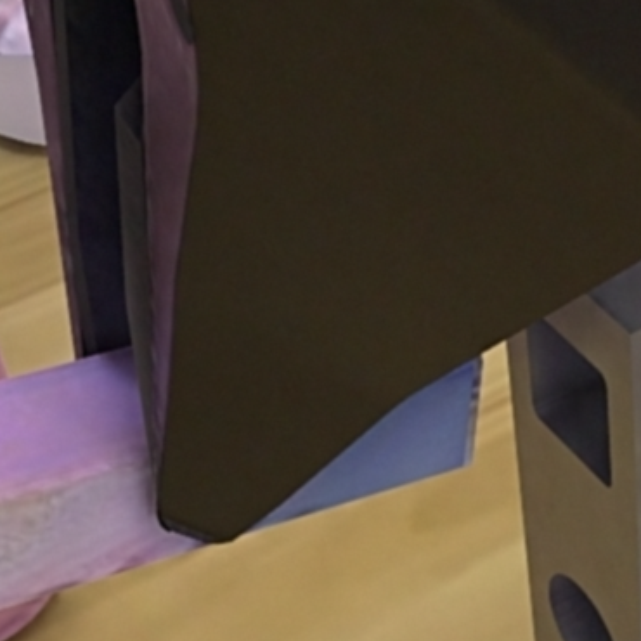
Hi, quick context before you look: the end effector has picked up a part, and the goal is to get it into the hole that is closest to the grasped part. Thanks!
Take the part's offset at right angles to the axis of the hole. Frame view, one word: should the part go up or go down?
down
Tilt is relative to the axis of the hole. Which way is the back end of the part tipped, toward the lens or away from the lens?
Toward the lens
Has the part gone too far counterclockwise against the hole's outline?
No
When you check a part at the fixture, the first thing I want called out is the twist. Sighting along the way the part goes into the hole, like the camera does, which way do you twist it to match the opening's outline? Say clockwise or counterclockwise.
counterclockwise
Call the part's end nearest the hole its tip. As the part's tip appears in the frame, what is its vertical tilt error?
Tip tilted down
